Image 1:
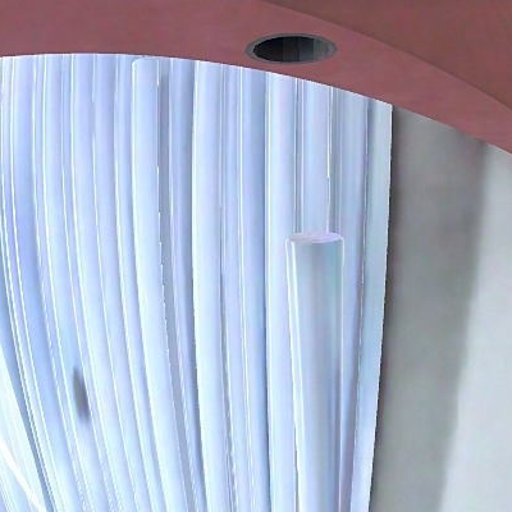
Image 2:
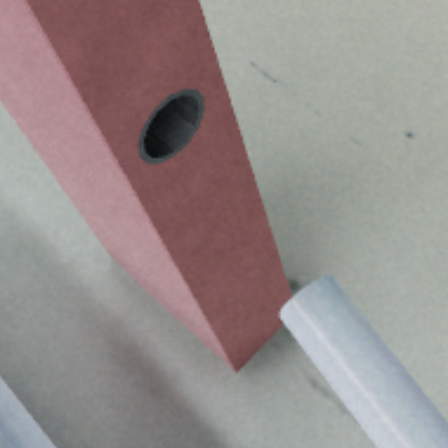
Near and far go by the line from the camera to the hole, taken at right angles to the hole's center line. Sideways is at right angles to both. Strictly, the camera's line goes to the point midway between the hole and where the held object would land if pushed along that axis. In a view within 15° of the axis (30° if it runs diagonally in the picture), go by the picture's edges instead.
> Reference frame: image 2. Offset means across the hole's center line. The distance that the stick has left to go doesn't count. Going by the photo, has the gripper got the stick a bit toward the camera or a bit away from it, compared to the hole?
A bit away from the camera, 6 mm.

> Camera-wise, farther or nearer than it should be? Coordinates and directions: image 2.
Farther

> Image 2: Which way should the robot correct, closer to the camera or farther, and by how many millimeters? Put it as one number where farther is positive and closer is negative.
-6 mm

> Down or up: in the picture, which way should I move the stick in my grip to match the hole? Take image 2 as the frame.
up

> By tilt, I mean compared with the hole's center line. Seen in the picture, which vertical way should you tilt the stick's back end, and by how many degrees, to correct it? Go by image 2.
Up, 13°

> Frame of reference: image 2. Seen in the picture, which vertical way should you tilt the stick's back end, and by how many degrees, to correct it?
Up, 13°

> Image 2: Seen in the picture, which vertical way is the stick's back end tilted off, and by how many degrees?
Down, 13°

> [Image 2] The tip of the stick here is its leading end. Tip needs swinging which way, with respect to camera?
Away from the camera.

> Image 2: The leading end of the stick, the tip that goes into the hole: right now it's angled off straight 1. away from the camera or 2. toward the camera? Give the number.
2

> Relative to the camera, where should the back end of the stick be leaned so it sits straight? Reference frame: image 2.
Toward the camera
